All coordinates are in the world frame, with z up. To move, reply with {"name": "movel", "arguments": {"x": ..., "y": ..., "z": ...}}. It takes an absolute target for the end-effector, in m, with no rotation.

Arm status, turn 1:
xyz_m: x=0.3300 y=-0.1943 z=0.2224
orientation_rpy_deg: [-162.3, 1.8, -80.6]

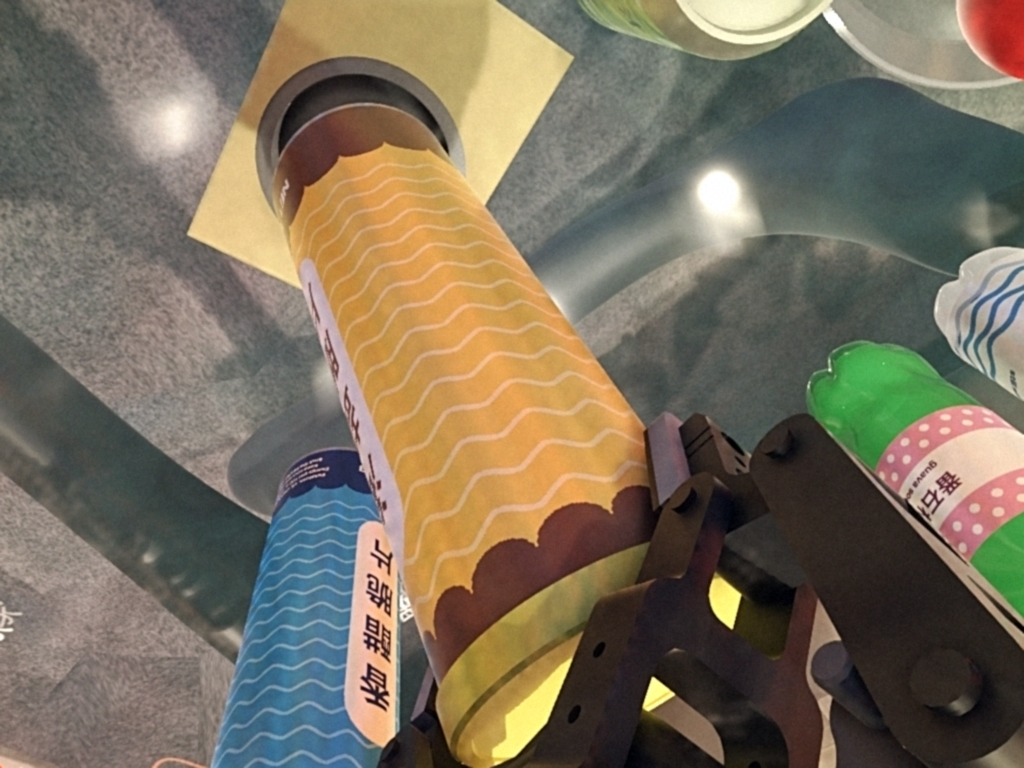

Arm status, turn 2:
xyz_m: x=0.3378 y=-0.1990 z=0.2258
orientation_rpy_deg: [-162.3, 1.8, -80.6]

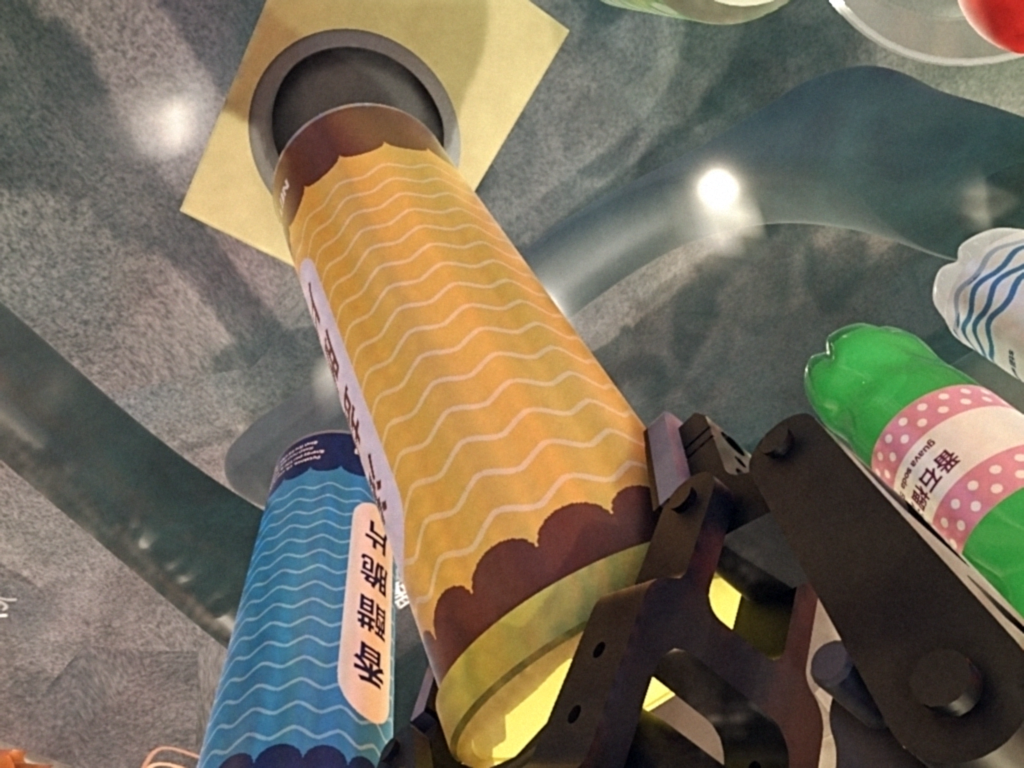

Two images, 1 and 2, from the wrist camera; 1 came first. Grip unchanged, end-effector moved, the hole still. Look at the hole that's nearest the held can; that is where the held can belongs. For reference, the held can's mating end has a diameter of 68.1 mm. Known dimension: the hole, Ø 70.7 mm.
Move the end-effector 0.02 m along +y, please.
{"name": "movel", "arguments": {"x": 0.3378, "y": -0.1790, "z": 0.2258}}

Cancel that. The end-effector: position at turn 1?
x=0.3300 y=-0.1943 z=0.2224

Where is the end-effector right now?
x=0.3378 y=-0.1990 z=0.2258
